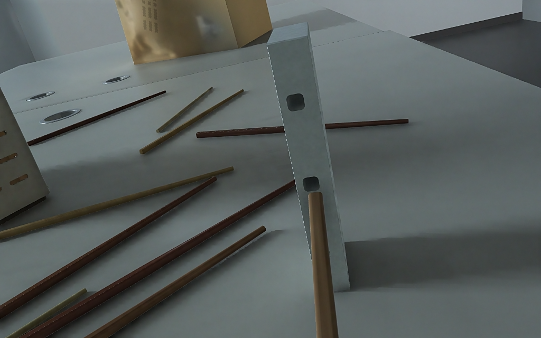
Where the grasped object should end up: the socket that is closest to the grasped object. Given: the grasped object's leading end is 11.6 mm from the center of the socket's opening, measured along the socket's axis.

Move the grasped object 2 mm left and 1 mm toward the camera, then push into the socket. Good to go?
Not yet. Tilt the grasped object's rear end 4° toward the camera, pivoting on its leading end. Twist it 2° counterclockwise, as seen from its rear end. Then make that move, and guide it straight in.

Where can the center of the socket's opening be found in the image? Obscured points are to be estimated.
(311, 184)

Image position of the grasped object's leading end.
(315, 197)

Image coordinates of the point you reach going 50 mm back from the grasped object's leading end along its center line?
(322, 269)

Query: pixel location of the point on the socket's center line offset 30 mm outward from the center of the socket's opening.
(311, 215)

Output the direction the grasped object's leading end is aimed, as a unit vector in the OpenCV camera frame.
[0.04, -0.49, 0.87]

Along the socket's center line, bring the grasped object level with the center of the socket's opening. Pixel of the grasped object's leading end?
(315, 185)

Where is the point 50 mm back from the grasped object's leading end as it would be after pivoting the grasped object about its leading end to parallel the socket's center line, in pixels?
(317, 262)
